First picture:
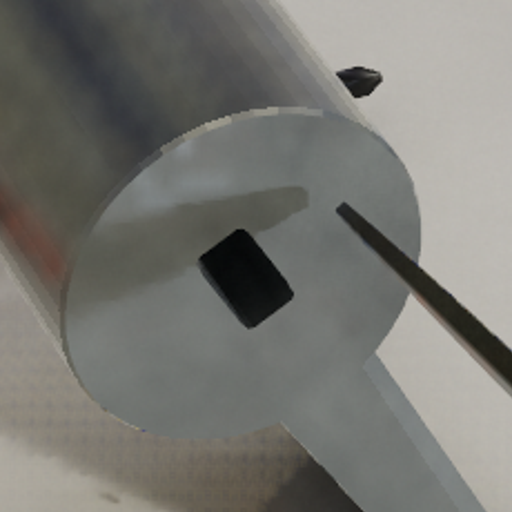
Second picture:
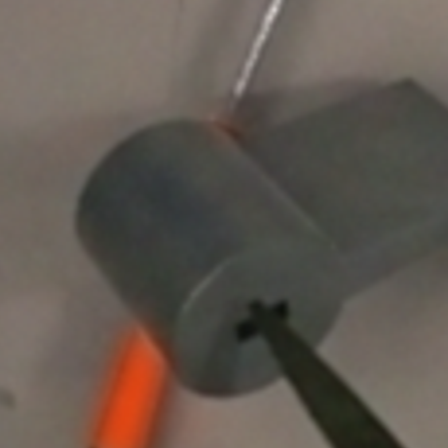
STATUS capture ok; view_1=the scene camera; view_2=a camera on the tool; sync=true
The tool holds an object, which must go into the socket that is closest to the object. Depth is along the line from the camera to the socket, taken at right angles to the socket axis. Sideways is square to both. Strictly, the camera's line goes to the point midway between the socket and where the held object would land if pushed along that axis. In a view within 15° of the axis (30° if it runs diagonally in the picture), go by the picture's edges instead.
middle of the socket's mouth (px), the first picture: [245, 278]
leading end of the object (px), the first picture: [344, 211]
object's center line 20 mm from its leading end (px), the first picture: [460, 325]
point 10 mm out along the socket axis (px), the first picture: [294, 349]
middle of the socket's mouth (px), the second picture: [262, 321]
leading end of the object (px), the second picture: [252, 303]
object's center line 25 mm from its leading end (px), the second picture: [337, 412]
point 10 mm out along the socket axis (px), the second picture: [297, 362]
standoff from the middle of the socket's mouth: 4 mm
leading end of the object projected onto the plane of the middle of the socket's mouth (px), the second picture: [238, 286]
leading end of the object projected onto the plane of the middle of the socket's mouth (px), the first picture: [324, 184]

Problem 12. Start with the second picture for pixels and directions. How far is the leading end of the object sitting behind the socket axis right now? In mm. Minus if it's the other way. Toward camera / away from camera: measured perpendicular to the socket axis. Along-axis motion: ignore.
-10

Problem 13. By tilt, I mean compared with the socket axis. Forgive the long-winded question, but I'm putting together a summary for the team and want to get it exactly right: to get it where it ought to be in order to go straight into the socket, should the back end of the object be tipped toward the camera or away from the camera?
Away

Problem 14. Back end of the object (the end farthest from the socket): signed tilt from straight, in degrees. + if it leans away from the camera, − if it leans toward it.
-6.8°

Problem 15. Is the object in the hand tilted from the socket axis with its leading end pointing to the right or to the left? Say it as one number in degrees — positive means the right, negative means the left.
1.7

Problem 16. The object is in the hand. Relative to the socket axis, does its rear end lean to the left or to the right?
left
